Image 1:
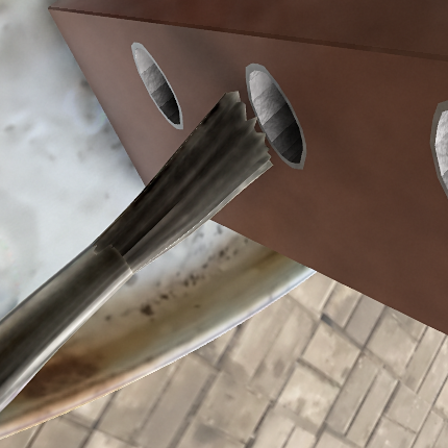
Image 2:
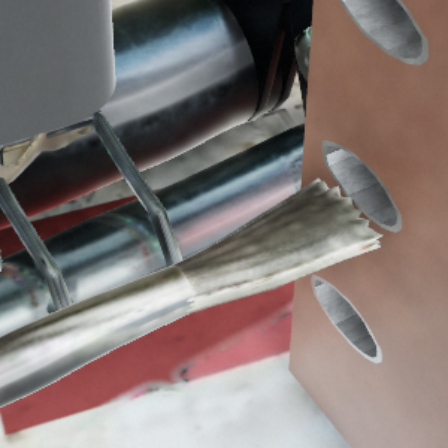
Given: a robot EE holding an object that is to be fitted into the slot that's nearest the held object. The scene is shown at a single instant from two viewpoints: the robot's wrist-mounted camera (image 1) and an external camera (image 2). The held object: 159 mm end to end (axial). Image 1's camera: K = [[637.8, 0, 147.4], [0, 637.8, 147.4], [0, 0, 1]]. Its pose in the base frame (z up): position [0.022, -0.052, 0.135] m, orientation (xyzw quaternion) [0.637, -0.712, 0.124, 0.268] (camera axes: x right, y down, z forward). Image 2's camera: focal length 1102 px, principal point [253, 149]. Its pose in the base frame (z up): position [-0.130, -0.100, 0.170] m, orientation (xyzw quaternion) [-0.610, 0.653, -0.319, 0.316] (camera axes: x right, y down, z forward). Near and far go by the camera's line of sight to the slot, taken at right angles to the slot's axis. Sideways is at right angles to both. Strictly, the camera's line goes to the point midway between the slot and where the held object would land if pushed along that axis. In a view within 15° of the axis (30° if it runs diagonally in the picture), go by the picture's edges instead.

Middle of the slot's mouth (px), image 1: [276, 119]
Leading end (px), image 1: [253, 126]
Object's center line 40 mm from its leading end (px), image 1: [63, 295]
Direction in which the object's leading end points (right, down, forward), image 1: [0.72, -0.60, 0.34]
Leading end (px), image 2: [352, 211]
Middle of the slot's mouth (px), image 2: [360, 184]
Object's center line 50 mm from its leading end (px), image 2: [58, 339]
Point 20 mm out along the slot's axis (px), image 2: [252, 231]
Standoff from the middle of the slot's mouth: 1.9 mm
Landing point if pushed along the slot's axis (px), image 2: [362, 206]
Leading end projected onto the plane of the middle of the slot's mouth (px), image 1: [261, 119]
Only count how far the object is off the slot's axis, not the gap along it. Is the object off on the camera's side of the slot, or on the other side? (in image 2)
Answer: the other side
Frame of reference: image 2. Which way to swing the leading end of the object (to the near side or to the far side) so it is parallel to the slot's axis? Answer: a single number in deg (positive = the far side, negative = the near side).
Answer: 1
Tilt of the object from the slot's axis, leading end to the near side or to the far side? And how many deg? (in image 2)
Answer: Near side, 1°
